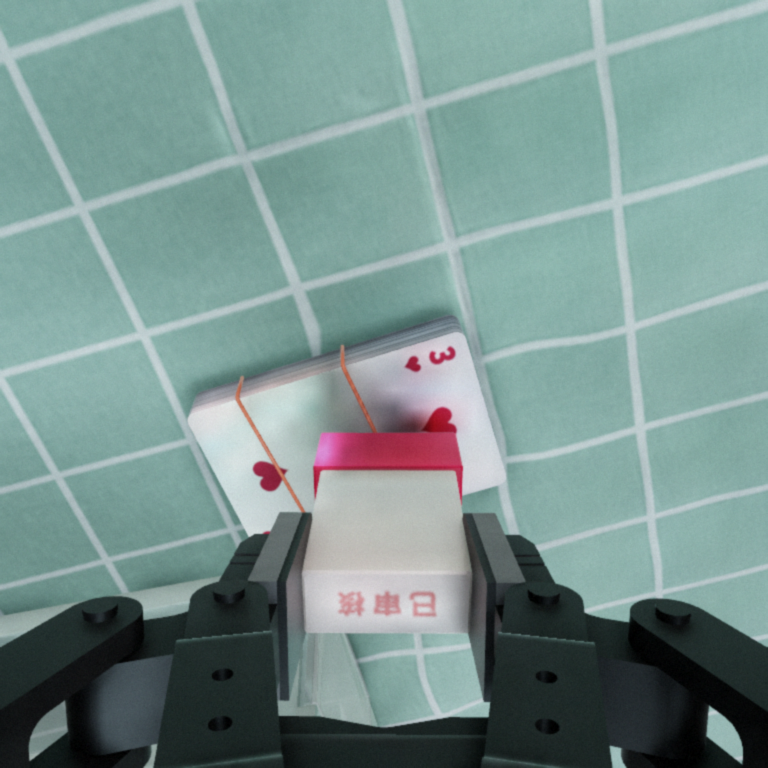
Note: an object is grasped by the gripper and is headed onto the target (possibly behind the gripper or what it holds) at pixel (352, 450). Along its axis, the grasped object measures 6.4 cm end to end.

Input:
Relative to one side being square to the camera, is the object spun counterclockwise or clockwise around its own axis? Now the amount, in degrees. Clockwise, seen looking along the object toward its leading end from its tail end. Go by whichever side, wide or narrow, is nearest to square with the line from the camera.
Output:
0.6° counterclockwise
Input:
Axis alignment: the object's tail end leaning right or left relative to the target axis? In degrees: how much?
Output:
3.4° left
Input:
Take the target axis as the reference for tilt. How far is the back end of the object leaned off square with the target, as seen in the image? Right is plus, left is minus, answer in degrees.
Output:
-3.4°
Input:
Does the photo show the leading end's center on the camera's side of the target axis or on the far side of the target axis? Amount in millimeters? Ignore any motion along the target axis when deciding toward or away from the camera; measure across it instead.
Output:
5 mm to the camera's side
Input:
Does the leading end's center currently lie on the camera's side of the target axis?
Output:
Yes
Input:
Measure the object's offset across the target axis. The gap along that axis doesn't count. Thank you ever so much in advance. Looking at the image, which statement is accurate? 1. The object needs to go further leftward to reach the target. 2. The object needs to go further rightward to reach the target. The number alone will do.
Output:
1
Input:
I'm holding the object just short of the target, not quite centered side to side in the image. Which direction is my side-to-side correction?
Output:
Leftward.
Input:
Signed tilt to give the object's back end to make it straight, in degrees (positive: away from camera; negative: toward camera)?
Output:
+8.3°
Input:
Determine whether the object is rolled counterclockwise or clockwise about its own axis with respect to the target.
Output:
Clockwise
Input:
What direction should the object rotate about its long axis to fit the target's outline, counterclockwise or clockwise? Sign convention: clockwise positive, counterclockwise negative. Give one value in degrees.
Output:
-17.8
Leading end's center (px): (388, 460)
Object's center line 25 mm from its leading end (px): (388, 505)
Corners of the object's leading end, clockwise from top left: (320, 431), (456, 432), (454, 488), (322, 488)
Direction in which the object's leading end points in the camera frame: [0.01, -0.34, 0.94]
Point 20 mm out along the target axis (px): (353, 490)
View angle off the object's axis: 26.0°
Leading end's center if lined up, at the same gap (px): (353, 479)
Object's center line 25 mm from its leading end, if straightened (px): (394, 516)
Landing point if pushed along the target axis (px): (385, 432)
